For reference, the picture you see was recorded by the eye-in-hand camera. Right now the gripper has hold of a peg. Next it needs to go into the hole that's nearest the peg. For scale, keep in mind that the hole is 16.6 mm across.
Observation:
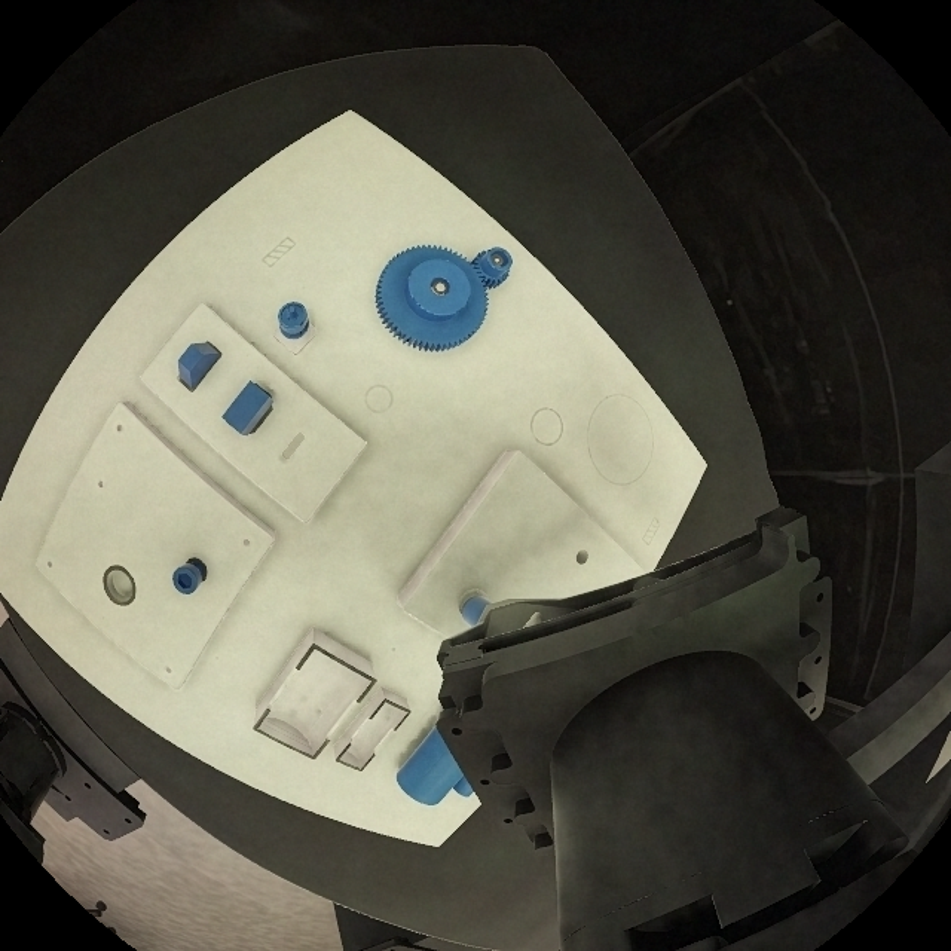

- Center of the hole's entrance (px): (473, 603)
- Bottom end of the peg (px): (476, 610)
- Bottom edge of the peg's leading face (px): (476, 625)
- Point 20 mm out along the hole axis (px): (488, 616)
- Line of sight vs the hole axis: 29°
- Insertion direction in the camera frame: [-0.37, -0.03, 0.93]
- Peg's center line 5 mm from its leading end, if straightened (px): (480, 613)
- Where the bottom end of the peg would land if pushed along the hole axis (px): (468, 603)
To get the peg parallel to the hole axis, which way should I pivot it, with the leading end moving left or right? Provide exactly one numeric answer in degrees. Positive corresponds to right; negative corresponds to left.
0
